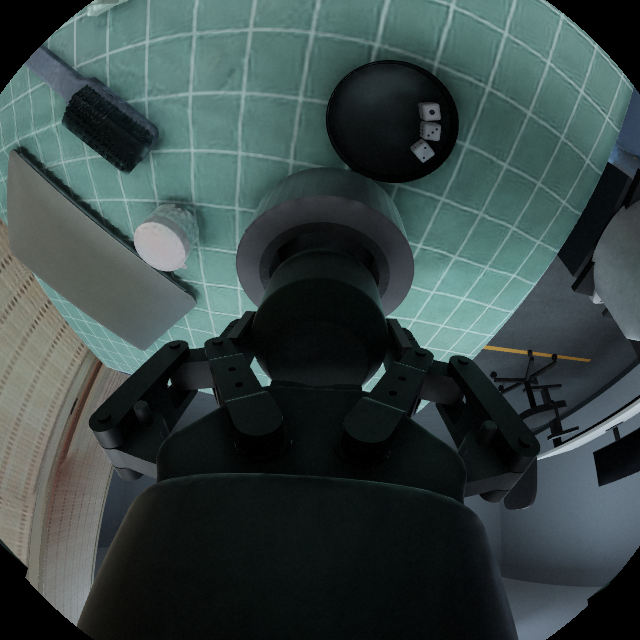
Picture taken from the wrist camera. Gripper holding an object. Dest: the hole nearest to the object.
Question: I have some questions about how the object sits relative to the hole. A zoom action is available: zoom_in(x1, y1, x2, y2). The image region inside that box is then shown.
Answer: zoom_in(180, 170, 470, 460)
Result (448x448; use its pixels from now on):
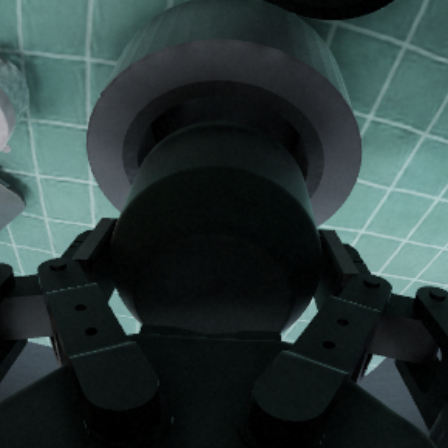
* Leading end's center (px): (219, 208)
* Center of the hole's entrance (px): (222, 168)
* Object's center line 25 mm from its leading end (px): (217, 235)
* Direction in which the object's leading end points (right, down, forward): [0.04, -0.45, 0.89]
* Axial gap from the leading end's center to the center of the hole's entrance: 18.7 mm
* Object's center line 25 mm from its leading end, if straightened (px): (215, 255)
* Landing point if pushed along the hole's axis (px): (221, 178)
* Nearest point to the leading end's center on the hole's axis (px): (219, 198)
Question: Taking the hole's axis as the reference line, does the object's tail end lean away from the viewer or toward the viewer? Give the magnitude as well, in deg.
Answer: Toward, 24°
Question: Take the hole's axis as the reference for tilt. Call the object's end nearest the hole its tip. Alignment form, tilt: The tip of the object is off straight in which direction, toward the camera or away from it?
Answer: The tip is off straight by 24° away from the camera.
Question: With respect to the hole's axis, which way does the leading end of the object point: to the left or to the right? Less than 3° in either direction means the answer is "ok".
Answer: ok
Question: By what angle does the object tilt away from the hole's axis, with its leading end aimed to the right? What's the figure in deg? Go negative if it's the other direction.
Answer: 0
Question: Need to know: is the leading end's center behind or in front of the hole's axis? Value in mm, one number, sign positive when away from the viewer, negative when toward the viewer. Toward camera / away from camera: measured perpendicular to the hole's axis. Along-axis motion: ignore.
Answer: +5.9
